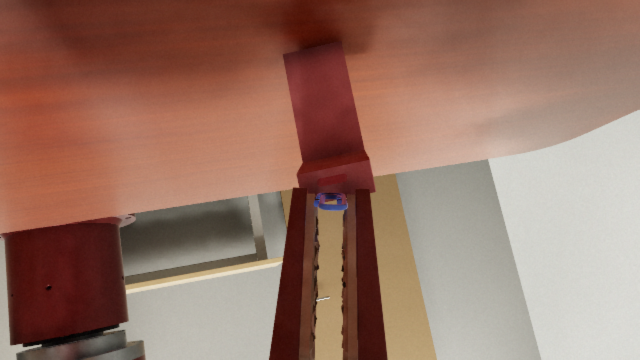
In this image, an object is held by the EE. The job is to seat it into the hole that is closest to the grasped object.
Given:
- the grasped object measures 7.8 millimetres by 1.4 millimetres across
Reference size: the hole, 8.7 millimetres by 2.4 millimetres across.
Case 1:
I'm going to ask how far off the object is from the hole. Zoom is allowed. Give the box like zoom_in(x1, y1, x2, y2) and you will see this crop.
zoom_in(270, 140, 370, 240)
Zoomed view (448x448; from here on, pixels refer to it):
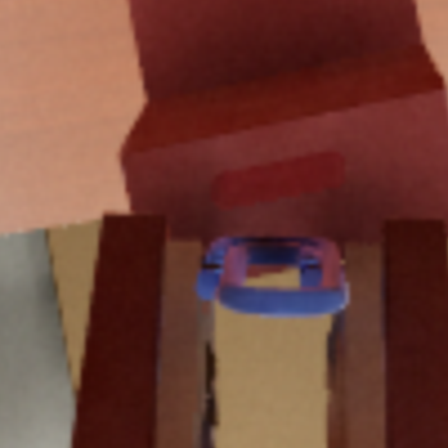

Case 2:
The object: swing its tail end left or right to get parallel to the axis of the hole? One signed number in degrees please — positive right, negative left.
0

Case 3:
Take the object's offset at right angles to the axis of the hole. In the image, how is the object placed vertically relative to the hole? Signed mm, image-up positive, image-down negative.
-3.5 mm

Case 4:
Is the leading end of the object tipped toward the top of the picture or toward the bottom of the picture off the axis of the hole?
down

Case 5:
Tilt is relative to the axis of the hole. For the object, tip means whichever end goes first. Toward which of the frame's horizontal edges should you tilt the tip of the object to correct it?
Toward the top edge

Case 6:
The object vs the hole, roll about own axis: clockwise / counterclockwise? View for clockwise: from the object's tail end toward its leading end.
clockwise

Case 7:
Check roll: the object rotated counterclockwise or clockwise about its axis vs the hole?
clockwise

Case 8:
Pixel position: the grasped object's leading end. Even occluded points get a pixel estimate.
(274, 244)

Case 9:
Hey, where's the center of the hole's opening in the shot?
(278, 180)

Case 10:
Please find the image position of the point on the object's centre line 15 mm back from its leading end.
(272, 272)

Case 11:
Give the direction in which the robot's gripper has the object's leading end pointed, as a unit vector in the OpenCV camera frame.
[0.03, -0.07, 1.00]

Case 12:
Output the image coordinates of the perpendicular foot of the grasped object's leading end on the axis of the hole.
(277, 189)

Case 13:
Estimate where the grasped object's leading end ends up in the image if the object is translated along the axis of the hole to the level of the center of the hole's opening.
(275, 234)

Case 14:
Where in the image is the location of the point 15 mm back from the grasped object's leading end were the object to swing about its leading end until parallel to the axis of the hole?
(271, 301)
